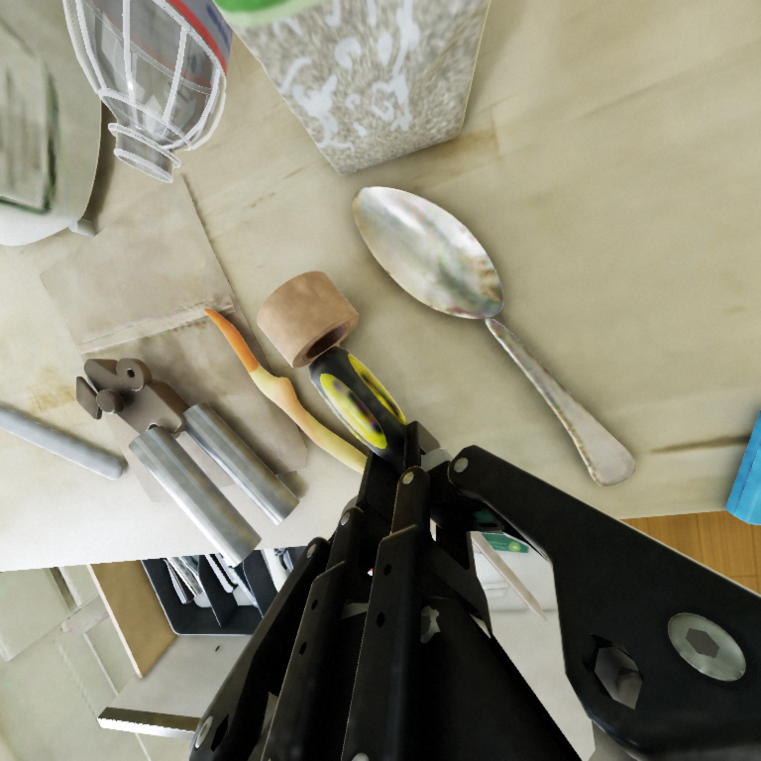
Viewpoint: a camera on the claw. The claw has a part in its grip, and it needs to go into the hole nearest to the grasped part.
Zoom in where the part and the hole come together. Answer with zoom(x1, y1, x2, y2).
zoom(200, 270, 430, 500)
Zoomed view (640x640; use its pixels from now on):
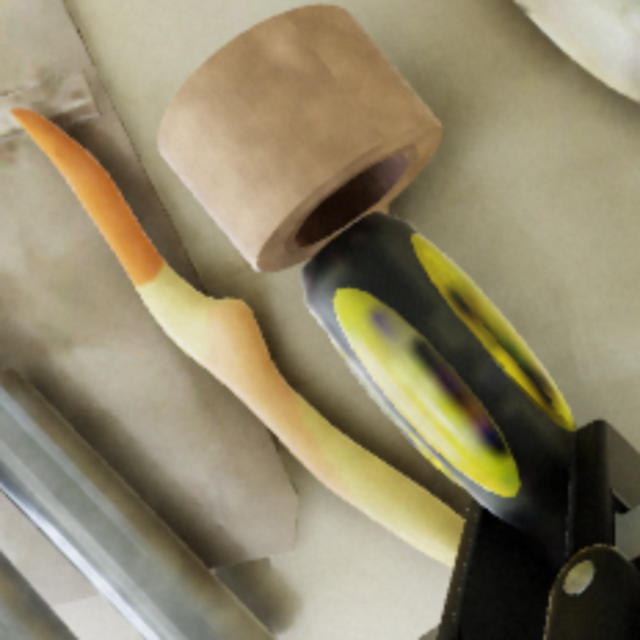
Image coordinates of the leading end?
(336, 238)
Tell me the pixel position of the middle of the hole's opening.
(353, 201)
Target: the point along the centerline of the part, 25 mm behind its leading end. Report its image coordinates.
(426, 342)
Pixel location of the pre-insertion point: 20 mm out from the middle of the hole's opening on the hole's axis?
(424, 288)
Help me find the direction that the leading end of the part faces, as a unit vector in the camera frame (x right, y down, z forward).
[-0.64, -0.76, -0.08]
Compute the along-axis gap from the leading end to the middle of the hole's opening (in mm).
2.7
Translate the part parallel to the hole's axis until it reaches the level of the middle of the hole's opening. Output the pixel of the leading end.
(327, 226)
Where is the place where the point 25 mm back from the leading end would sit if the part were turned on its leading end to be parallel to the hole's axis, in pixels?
(423, 344)
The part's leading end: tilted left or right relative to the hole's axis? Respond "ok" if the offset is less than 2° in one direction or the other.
ok
